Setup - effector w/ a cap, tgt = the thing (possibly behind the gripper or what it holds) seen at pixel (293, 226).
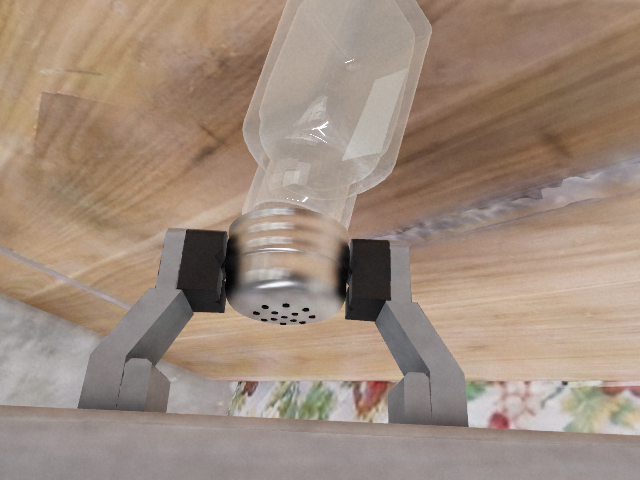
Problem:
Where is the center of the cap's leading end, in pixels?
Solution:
(289, 237)
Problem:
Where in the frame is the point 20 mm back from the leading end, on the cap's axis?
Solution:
(284, 307)
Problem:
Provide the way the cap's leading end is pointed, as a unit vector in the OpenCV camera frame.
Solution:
[0.03, -0.89, 0.45]
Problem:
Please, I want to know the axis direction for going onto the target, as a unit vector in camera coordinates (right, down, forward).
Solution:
[0.24, -0.86, 0.45]
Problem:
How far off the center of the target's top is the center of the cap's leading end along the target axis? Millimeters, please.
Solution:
5.4 mm
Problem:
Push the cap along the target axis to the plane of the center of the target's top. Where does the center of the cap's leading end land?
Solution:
(294, 221)
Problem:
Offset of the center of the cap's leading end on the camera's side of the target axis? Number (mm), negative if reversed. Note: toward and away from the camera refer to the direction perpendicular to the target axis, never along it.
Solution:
3.6
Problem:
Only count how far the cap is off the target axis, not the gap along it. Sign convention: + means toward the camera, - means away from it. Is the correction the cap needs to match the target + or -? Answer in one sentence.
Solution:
The correction is -.
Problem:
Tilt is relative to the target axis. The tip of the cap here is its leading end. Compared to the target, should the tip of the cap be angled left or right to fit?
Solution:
Right.
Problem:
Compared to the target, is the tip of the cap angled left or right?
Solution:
Left.
